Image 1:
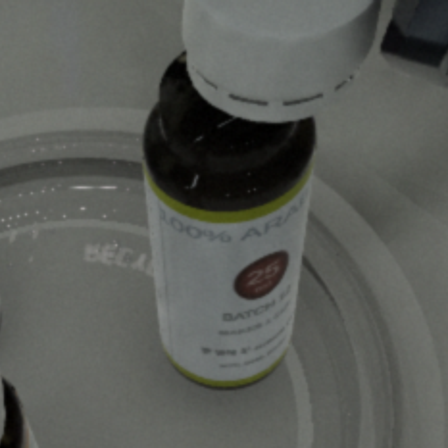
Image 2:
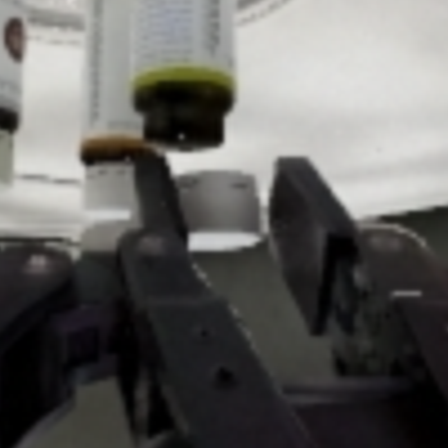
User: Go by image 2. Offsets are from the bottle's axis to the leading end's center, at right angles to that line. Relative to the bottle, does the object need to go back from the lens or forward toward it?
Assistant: Forward toward the lens, 1.9 mm.
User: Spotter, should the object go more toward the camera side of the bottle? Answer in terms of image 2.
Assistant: Yes
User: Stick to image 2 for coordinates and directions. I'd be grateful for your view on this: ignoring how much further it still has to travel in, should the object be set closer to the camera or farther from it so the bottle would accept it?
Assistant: closer
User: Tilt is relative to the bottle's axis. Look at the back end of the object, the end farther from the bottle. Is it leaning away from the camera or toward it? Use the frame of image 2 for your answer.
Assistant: Toward it
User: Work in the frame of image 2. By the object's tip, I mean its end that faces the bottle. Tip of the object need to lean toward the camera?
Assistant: Yes
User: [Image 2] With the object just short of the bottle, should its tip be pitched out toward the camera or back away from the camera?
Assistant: Out toward the camera
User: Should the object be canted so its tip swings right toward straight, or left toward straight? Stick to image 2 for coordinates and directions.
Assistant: Right
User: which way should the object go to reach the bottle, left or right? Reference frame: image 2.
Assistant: left
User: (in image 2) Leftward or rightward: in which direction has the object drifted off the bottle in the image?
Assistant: Rightward
